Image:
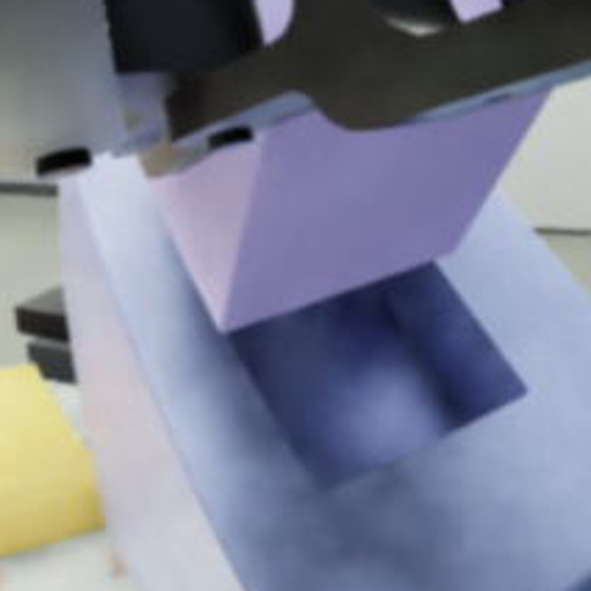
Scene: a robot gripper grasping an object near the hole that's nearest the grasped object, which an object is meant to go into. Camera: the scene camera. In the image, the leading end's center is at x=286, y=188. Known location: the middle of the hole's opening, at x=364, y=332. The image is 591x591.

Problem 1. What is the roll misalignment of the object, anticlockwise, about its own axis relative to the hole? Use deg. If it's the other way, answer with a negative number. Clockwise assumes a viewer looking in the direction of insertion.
1

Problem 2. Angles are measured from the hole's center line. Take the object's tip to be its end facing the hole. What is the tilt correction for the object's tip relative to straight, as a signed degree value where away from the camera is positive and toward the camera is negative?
-6°

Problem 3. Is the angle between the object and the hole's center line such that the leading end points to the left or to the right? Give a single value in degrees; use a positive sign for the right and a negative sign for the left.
0

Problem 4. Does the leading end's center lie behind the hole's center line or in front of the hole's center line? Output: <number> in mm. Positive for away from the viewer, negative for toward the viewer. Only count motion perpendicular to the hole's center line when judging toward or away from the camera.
14.1

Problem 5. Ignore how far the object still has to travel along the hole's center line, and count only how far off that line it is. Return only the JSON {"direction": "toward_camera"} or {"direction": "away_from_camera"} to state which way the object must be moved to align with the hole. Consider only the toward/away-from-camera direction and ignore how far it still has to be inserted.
{"direction": "toward_camera"}

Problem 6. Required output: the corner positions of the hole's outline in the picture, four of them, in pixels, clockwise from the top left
x=189, y=259, x=402, y=216, x=534, y=394, x=311, y=494

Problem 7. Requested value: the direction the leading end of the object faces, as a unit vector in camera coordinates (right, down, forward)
[-0.33, 0.66, 0.67]

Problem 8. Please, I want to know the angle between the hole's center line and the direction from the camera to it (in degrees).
40

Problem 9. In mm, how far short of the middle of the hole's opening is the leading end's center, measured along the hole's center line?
14.9 mm

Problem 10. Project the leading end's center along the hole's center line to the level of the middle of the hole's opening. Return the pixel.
x=270, y=239

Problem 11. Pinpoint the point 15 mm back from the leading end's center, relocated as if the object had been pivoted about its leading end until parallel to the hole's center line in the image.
x=305, y=130

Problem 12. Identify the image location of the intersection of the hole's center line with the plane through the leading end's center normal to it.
x=388, y=285

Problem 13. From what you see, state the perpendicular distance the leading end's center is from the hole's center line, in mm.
28.6
